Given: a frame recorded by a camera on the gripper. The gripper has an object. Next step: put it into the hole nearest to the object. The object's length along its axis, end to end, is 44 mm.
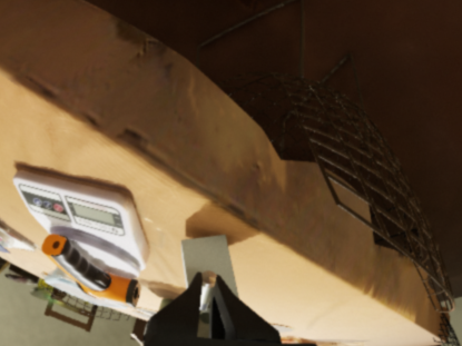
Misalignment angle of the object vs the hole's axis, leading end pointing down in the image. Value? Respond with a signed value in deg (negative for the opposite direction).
13
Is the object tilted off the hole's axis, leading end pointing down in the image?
yes
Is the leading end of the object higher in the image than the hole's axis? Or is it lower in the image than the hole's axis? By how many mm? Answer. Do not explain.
3.5 mm higher
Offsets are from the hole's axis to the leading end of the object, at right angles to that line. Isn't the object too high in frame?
Yes
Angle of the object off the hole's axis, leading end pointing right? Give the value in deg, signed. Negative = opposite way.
-3
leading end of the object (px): (201, 305)
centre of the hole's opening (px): (207, 316)
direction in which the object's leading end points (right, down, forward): [-0.11, 0.73, 0.68]
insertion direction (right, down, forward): [-0.06, 0.56, 0.82]
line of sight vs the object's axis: 23°
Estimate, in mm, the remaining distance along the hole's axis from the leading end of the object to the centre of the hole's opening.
Can't tell exactly when looking along the axis: about 17 to 43 mm. A side view would settle it.
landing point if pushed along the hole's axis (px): (198, 312)
